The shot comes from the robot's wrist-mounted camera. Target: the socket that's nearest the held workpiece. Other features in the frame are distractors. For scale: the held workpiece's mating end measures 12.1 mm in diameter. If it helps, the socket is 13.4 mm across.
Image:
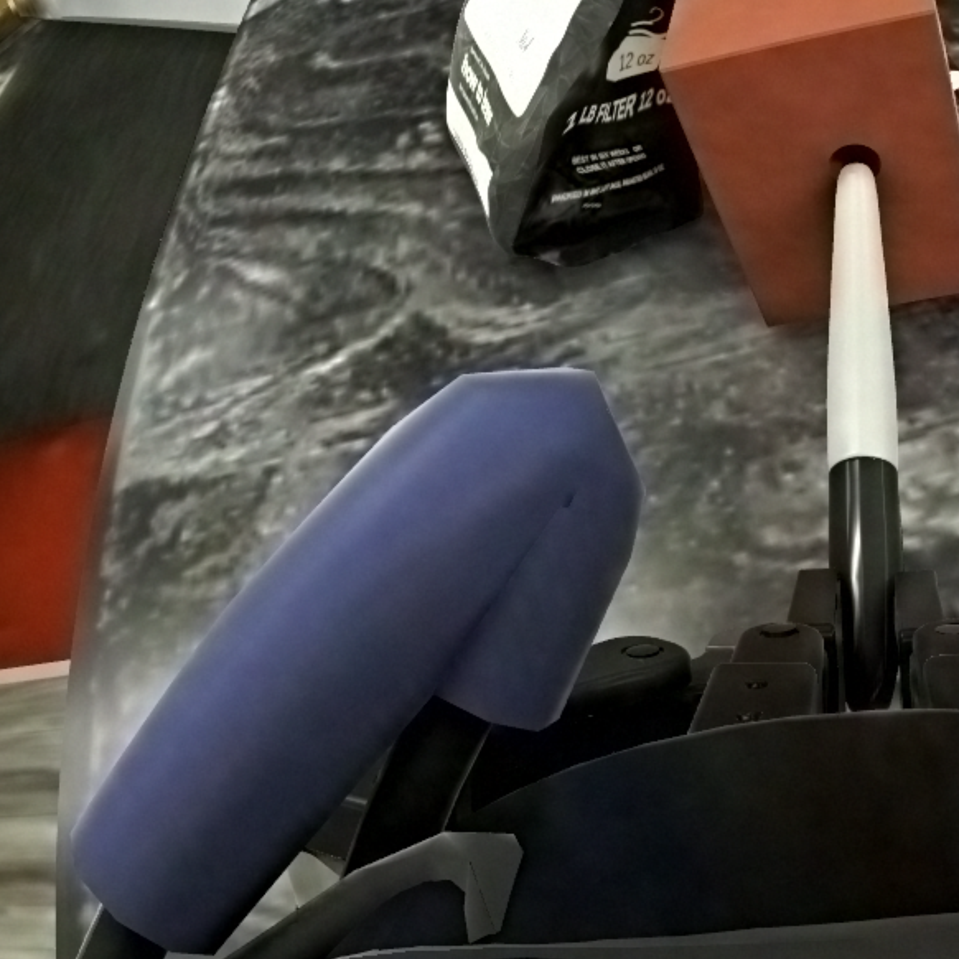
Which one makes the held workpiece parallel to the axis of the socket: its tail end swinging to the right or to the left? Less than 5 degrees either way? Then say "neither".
neither

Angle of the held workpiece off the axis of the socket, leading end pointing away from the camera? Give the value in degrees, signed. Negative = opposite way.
-4

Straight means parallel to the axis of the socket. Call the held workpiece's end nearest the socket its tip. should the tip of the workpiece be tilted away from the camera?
yes

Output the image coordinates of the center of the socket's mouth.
[854, 165]

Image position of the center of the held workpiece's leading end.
[855, 170]

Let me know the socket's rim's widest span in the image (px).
53 px

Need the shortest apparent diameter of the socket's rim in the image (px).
41 px

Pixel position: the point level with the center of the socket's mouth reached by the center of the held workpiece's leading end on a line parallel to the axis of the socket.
[855, 166]

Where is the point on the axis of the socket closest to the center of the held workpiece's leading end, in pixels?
[854, 169]
